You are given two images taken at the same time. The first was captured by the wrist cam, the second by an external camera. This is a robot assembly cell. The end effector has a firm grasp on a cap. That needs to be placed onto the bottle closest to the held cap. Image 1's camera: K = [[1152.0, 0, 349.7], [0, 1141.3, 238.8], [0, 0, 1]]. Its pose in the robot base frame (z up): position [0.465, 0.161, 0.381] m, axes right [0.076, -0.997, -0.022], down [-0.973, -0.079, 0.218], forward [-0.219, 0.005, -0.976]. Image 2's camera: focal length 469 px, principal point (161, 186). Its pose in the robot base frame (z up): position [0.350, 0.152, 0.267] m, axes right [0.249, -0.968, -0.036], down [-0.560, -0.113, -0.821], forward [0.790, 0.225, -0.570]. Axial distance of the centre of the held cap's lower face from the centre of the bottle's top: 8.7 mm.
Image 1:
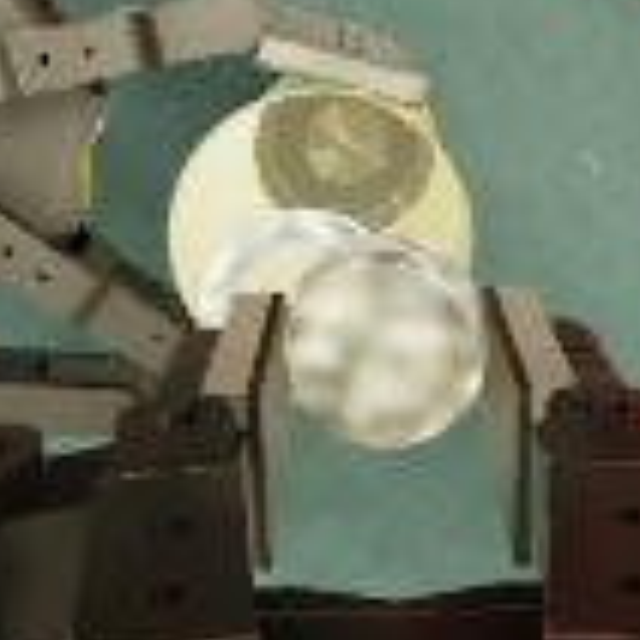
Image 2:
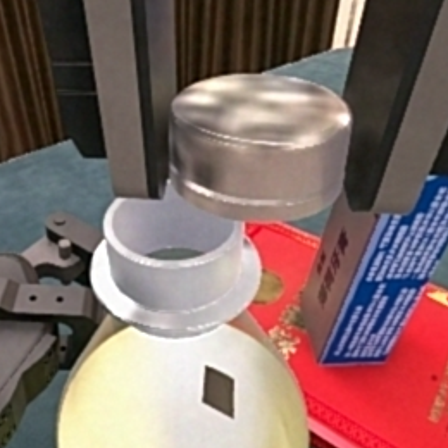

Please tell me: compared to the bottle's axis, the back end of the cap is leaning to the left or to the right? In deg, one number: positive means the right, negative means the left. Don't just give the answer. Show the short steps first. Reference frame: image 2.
Leading end at (253, 172)
10 mm back along its center line: (257, 116)
If it were straight, that would be at (257, 117)
The difference has a component of 0.0 px to the right
At about 6.61 px/mm, that's 0.0 / 6.61 = 0.0 mm
Its back end leans asin(0.0 / 10) = 0° that way
=> 0
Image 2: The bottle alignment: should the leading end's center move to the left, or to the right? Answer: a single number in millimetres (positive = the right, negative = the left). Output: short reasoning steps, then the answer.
Leading end at (253, 172), bottle at (173, 216)
Gap along the axis ≈ 8.7 mm
Pushed straight on, it lands at (249, 213)
Its miss has a component of 75.8 px to the right
Scale that way ≈ 5.71 px/mm
Offset = 75.8 / 5.71 = 13.3 mm
=> -13.3
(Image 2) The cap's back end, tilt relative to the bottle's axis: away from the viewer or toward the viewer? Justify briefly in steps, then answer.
If it were straight, the cap would be seen about 57° from end-on
It's seen about 59° from end-on
Its back end leans 59 - 57 = 2° away from the viewer, so its leading end points toward the viewer
=> away
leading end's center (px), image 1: (384, 328)
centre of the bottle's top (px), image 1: (296, 326)
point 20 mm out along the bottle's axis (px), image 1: (286, 370)
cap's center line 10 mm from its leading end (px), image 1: (385, 348)
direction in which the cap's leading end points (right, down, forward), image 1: [0.02, -0.19, 0.98]
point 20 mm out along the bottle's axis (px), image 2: (170, 113)
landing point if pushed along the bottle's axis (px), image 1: (384, 311)
